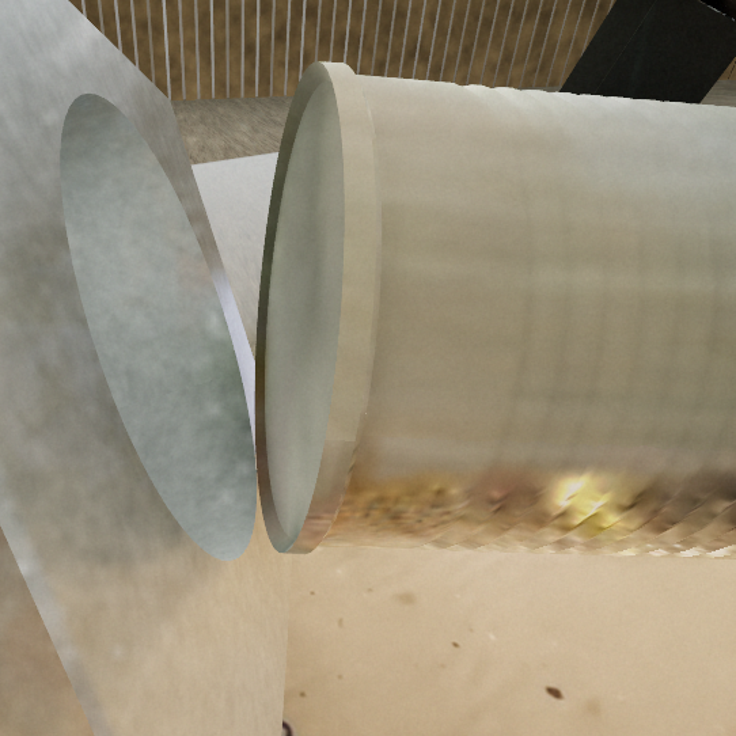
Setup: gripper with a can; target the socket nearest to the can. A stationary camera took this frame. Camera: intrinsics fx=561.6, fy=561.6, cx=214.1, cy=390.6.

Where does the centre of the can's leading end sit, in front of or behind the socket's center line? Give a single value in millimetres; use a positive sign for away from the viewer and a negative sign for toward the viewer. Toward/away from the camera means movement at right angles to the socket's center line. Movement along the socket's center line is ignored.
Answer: 0.7
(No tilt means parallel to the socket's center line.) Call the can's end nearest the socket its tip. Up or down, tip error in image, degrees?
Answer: Up 21°
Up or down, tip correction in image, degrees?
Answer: Down 21°
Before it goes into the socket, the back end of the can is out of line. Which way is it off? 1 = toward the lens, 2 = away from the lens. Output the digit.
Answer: 2
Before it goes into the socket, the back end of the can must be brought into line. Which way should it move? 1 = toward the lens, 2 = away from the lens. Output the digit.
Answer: 1
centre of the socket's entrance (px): [186, 329]
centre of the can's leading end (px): [281, 318]
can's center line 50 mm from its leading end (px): [575, 335]
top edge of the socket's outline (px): [113, 101]
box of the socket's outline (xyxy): [60, 94, 256, 559]
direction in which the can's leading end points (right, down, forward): [-1.00, -0.05, -0.04]
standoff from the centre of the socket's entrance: 16.0 mm
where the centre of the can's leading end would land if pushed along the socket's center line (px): [192, 346]
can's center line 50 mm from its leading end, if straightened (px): [613, 214]
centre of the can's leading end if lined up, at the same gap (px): [275, 300]
